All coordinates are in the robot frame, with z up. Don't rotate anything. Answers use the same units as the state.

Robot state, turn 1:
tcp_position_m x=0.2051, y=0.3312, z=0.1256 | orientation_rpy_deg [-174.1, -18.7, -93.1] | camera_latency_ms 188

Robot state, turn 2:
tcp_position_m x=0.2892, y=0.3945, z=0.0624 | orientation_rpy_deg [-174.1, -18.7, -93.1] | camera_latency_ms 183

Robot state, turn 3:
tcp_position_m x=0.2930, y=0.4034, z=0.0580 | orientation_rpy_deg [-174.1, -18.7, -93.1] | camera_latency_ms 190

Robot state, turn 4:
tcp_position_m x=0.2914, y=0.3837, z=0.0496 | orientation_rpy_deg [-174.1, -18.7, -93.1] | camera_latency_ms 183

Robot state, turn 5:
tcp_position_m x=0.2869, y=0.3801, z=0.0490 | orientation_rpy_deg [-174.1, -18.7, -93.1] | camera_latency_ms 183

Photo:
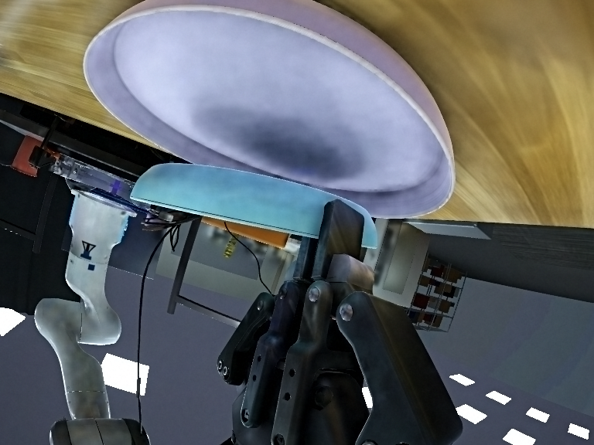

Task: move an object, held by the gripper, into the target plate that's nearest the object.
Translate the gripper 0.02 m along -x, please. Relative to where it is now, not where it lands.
x=-0.0200, y=0.0000, z=0.0000

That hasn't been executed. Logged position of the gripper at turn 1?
x=0.2051, y=0.3312, z=0.1256
